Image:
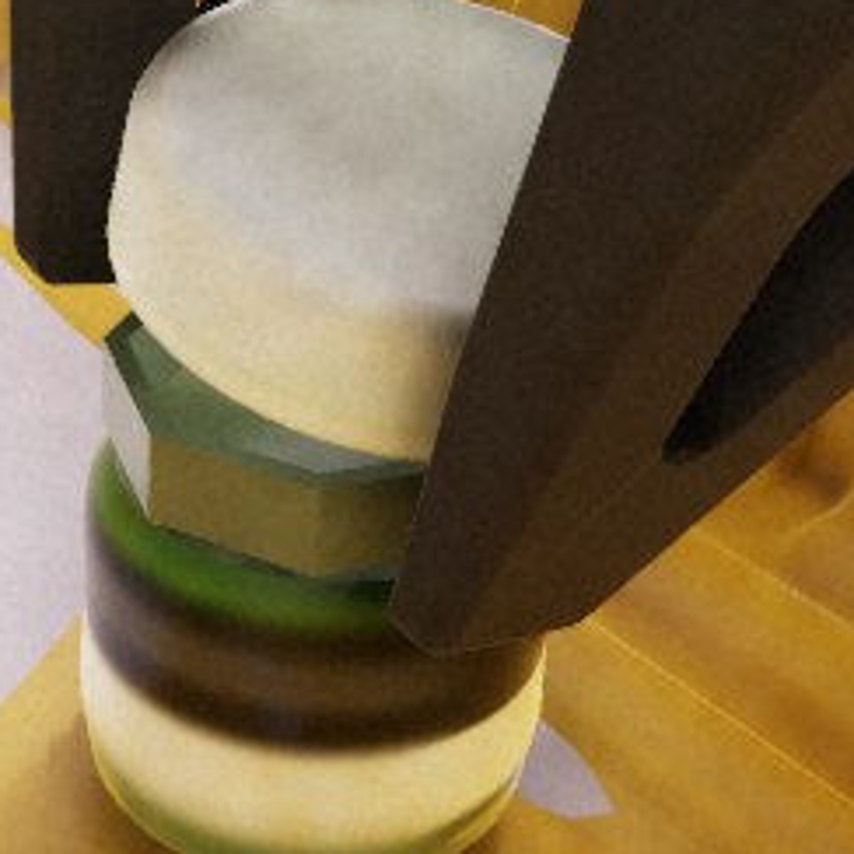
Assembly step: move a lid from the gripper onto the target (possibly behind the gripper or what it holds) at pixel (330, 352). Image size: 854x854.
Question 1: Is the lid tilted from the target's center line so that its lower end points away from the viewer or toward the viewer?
away
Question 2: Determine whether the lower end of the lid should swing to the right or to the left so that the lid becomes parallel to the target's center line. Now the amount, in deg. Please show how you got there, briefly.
Lower end at [394, 268]
10 mm back along its center line: [436, 122]
If it were straight, that would be at [405, 108]
The difference has a component of 31.1 px to the right
At about 18.73 px/mm, that's 31.1 / 18.73 = 1.7 mm
Its top leans asin(1.7 / 10) = 10° that way, so its lower end points to the left
=> right, 10 degrees
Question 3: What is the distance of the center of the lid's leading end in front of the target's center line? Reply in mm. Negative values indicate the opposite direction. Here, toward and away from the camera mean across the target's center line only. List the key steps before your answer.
Lower end at [394, 268], target at [330, 352]
Gap along the axis ≈ 7.9 mm
Pushed straight on, it lands at [386, 385]
Its miss has a component of 29.7 px toward the viewer
Scale that way ≈ 9.31 px/mm
Offset = 29.7 / 9.31 = 3.2 mm
=> 3.2
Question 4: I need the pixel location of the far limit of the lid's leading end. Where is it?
[405, 110]
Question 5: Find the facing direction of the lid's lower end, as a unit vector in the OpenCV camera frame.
[-0.16, 0.76, 0.64]
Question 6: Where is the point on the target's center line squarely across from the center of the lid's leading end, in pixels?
[336, 236]
